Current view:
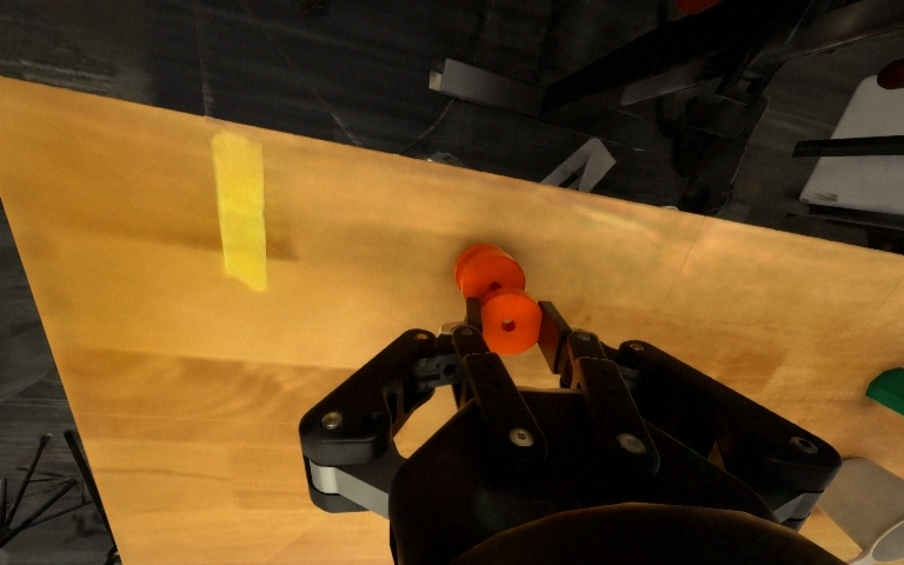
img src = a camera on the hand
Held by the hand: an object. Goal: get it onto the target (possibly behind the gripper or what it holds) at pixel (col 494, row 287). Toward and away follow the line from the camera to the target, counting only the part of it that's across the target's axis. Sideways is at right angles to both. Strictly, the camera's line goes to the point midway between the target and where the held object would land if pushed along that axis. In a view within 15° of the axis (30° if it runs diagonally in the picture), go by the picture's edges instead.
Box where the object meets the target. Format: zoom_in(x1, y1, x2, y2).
zoom_in(420, 210, 600, 390)
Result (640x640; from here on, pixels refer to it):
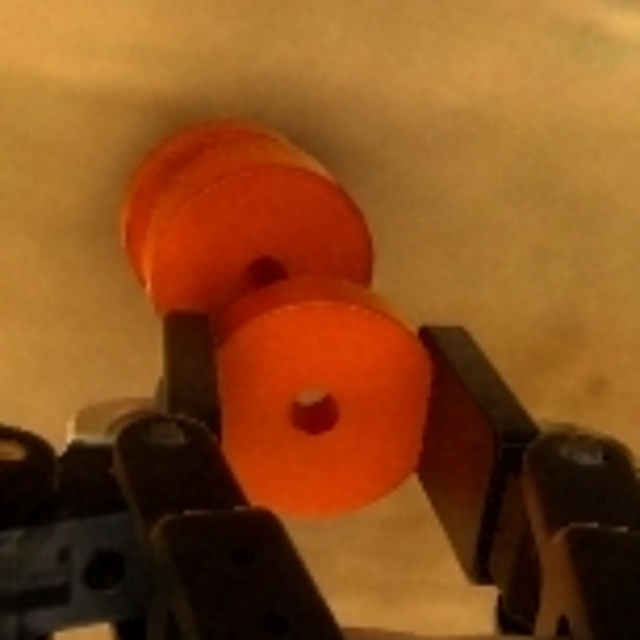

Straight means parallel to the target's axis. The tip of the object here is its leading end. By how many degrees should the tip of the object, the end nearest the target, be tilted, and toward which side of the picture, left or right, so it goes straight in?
6° to the left

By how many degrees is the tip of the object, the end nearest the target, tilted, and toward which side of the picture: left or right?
6° to the right

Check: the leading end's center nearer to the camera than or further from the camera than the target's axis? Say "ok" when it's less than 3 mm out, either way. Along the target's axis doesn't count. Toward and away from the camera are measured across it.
further

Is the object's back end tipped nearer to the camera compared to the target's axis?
yes

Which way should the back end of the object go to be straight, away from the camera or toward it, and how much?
Away from the camera, 6 degrees.
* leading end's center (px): (307, 383)
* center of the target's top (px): (264, 275)
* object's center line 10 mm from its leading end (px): (316, 413)
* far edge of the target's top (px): (315, 360)
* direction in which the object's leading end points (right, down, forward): [0.03, -0.35, 0.94]
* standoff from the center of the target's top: 10.4 mm
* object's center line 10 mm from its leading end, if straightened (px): (326, 415)
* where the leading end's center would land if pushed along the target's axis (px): (290, 353)
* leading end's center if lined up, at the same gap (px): (281, 302)
